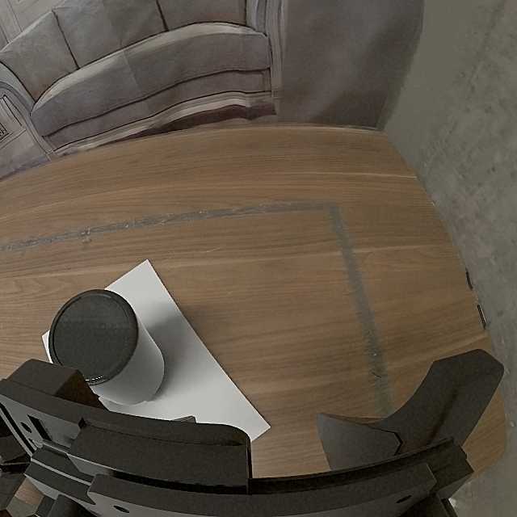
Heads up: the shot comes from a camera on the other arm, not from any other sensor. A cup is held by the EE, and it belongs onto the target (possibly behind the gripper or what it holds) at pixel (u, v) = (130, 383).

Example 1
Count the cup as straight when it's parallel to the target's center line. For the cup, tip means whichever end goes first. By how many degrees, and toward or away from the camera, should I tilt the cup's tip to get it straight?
4 degrees, toward the camera.
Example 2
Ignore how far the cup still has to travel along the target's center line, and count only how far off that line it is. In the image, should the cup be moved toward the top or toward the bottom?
Bottom
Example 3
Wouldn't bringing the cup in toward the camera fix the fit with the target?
No
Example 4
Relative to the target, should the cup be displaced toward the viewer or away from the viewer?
Away from the viewer
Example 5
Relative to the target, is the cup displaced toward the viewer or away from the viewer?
Toward the viewer
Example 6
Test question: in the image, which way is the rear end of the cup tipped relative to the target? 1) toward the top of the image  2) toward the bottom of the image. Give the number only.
1
